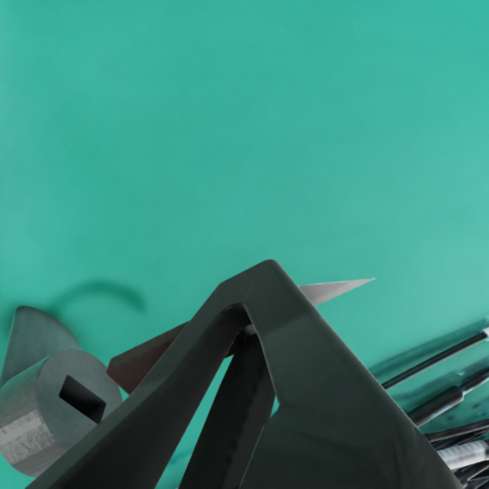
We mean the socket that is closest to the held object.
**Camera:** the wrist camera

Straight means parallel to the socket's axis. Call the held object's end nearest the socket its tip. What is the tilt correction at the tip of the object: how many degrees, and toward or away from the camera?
3° away from the camera
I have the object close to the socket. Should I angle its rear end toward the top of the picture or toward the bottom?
Top
